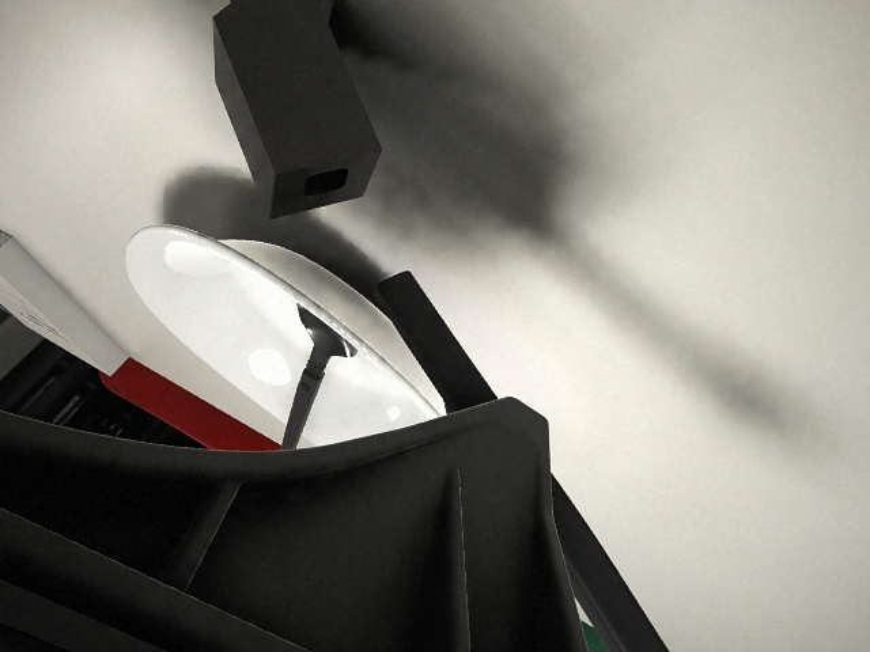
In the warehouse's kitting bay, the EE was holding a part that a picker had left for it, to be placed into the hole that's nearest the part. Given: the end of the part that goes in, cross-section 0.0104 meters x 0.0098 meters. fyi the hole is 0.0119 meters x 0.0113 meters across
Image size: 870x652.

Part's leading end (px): (390, 280)
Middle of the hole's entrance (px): (326, 182)
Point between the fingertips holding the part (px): (506, 420)
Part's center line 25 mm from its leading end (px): (445, 363)
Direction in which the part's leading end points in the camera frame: [-0.55, -0.82, 0.17]
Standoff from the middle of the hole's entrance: 31.2 mm
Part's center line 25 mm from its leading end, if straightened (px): (429, 373)
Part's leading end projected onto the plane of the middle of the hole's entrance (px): (344, 170)
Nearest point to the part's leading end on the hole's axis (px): (370, 290)

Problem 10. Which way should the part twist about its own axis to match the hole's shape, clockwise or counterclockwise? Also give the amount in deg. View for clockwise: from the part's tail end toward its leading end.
4° clockwise

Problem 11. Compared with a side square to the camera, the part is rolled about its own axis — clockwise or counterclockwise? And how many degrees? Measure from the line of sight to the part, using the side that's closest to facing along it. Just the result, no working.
19° clockwise

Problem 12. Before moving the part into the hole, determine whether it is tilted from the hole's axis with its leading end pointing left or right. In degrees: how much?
10° left

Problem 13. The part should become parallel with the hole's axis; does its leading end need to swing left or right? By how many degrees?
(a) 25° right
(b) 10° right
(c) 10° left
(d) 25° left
b

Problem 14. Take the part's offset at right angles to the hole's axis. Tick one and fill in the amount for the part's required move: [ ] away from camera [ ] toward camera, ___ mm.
Away from camera, 2.3 mm

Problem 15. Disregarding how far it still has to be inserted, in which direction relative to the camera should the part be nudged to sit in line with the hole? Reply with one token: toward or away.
away

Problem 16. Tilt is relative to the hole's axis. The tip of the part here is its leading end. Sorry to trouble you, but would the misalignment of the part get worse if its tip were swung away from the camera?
Yes

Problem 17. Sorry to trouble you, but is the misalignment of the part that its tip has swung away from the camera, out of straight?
Yes
